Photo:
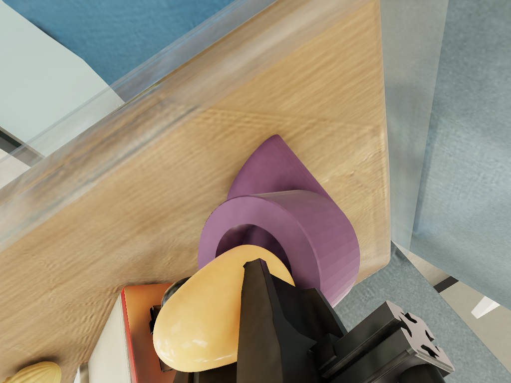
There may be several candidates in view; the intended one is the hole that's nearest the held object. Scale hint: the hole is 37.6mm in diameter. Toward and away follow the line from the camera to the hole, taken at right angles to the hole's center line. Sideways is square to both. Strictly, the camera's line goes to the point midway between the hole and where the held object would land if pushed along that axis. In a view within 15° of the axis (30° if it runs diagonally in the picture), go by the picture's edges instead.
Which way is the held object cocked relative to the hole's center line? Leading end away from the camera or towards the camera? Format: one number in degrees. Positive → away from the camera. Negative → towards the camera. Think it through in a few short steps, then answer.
Leading end at [255, 292]
30 mm back along its center line: [201, 323]
If it were straight, that would be at [196, 325]
The difference has a component of 5.3 px towards the camera
At about 2.16 px/mm, that's 5.3 / 2.16 = 2.5 mm
Its back end leans asin(2.5 / 30) = 5° that way, so its leading end points away from the camera
So: 5
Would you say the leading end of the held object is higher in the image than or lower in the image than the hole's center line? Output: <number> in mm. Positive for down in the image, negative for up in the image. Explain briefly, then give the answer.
Leading end at [255, 292], hole at [250, 271]
Gap along the axis ≈ 1.8 mm
Pushed straight in, it lands at [257, 290]
Its miss has a component of 20.6 px down in the image
Scale that way ≈ 2.67 px/mm
Offset = 20.6 / 2.67 = 7.7 mm
So: 7.7
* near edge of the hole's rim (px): [285, 252]
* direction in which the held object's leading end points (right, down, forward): [0.52, -0.02, 0.85]
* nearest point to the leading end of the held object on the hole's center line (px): [247, 272]
